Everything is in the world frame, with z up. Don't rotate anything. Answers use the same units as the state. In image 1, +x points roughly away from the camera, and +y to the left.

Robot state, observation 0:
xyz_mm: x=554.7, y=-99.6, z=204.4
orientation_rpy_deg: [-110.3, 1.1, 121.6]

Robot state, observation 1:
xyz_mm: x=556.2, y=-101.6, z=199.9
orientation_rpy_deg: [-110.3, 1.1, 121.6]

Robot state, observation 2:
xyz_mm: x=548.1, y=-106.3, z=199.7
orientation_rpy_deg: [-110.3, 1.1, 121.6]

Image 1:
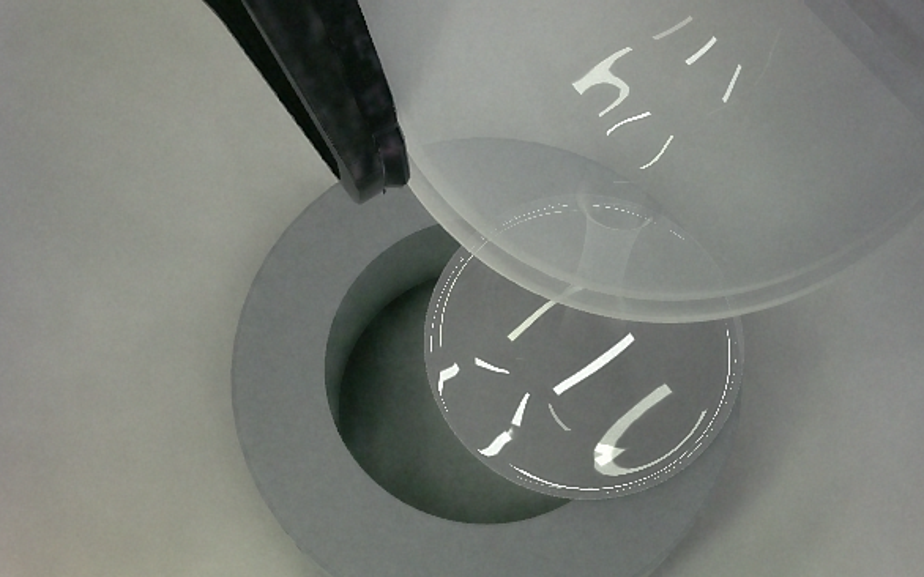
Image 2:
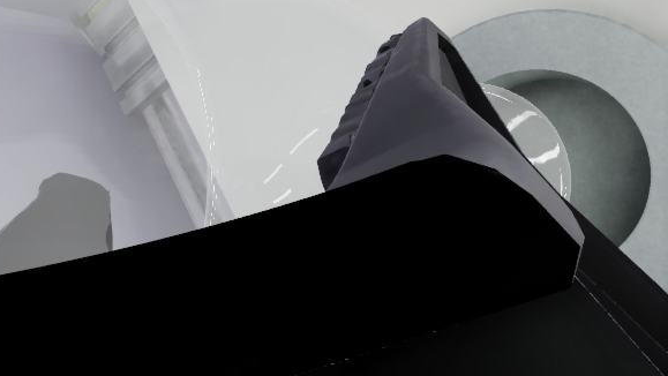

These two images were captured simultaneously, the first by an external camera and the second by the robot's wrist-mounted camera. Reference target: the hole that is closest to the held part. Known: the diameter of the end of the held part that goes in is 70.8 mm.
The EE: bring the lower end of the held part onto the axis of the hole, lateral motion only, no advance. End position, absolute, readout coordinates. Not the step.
x=542.1, y=-84.9, z=199.7

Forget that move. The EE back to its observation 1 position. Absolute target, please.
x=556.2, y=-101.6, z=199.9
